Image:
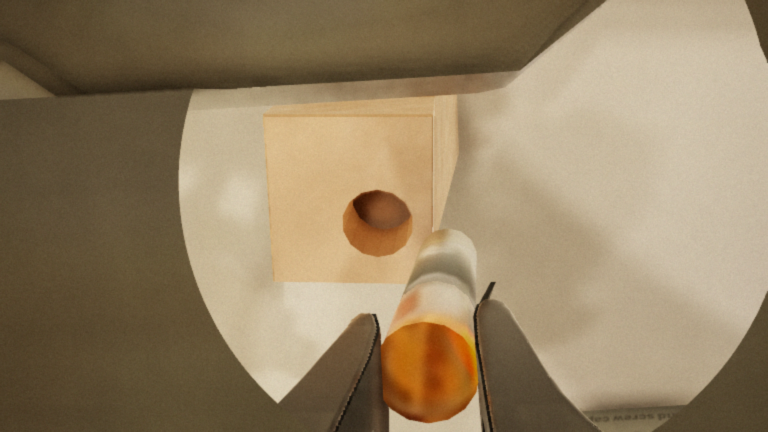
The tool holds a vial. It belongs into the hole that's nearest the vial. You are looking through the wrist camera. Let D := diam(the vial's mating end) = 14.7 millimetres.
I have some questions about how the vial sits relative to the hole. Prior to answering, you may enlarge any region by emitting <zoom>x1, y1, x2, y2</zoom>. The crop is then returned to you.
<zoom>280, 62, 650, 432</zoom>
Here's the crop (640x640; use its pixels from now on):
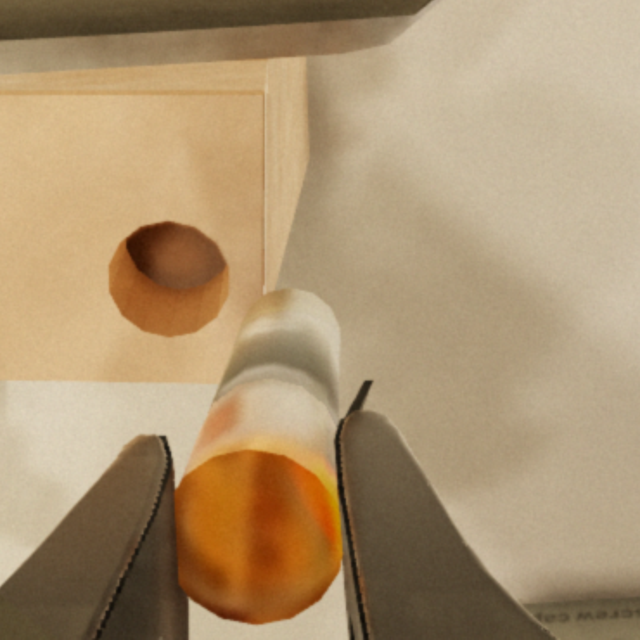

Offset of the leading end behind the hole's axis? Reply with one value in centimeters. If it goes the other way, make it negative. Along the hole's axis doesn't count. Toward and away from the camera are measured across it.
0.50

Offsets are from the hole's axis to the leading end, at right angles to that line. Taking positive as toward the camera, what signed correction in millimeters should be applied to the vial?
+5.0 mm

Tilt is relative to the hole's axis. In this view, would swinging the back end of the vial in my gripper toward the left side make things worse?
Yes

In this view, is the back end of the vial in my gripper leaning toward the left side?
Yes

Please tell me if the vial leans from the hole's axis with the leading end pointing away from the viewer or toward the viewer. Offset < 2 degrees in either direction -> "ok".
Away

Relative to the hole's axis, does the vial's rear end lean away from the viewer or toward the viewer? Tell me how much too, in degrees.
8 degrees toward

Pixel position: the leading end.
(290, 335)

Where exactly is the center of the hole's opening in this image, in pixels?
(168, 280)

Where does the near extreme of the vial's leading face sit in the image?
(297, 286)

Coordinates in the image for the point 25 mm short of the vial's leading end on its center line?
(282, 378)

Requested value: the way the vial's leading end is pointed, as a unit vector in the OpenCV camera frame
[0.12, -0.17, 0.98]

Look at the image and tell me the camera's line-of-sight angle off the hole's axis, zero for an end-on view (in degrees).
19

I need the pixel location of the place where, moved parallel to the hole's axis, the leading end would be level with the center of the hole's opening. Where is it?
(290, 326)

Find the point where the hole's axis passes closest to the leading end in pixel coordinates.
(166, 288)
